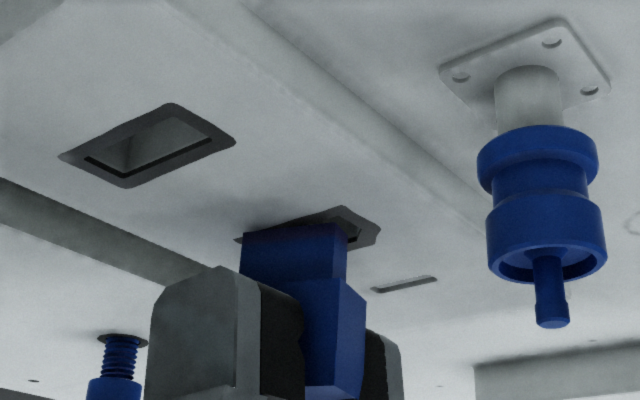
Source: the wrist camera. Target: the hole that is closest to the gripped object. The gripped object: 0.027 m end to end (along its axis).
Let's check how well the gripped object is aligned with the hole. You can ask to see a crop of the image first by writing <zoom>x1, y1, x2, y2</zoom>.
<zoom>150, 150, 400, 400</zoom>
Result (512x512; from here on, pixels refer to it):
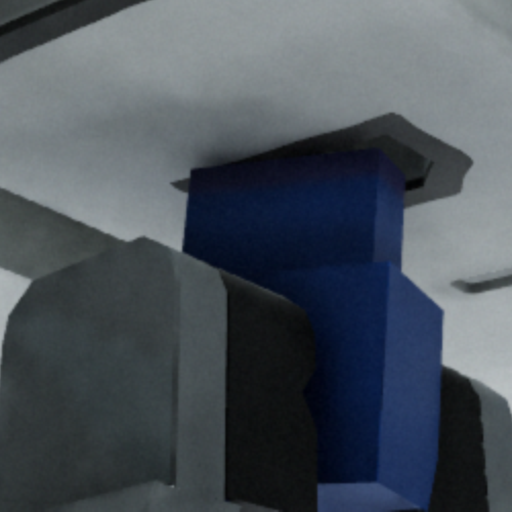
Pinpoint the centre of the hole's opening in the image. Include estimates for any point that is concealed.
(334, 181)
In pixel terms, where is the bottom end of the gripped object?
(302, 176)
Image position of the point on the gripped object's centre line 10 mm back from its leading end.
(293, 291)
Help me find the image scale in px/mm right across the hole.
11.9
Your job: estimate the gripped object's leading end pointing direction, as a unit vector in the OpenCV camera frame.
[0.06, -0.90, 0.43]
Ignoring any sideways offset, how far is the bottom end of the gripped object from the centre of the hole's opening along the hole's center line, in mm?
1 mm
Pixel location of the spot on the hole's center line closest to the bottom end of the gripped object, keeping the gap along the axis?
(334, 187)
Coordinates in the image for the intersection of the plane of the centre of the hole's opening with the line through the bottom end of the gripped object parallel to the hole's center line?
(302, 170)
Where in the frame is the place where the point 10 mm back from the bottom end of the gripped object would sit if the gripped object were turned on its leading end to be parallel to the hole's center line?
(296, 290)
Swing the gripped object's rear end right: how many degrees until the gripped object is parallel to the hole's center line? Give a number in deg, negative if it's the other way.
1
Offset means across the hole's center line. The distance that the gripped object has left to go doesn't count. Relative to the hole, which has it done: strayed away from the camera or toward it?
toward
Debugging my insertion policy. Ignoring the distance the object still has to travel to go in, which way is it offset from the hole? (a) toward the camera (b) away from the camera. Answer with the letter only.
a
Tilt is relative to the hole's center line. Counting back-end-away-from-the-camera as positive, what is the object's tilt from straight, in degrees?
2 degrees
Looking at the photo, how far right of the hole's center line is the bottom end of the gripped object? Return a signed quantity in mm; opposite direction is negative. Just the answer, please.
-3
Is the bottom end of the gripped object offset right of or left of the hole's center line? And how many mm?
left, 3 mm
